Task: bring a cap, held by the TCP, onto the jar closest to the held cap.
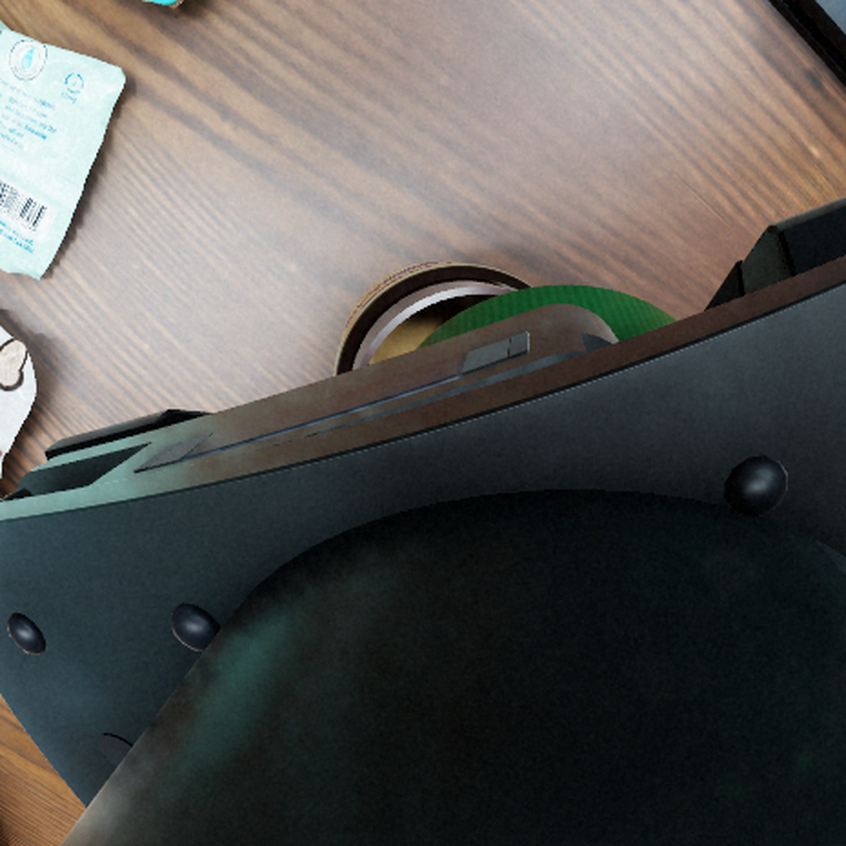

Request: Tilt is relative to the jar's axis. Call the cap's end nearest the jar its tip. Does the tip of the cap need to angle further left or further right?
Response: Further left

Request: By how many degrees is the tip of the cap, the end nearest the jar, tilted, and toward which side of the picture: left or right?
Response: 10° to the right

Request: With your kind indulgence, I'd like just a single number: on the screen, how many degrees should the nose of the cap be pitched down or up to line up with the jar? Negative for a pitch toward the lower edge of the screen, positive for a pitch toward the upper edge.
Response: -20°

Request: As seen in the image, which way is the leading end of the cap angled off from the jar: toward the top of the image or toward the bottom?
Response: top
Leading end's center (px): x=557, y=439
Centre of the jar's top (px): x=480, y=415
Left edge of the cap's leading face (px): x=384, y=432
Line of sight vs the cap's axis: 37 degrees
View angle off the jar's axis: 18 degrees
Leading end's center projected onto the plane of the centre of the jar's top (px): x=527, y=412
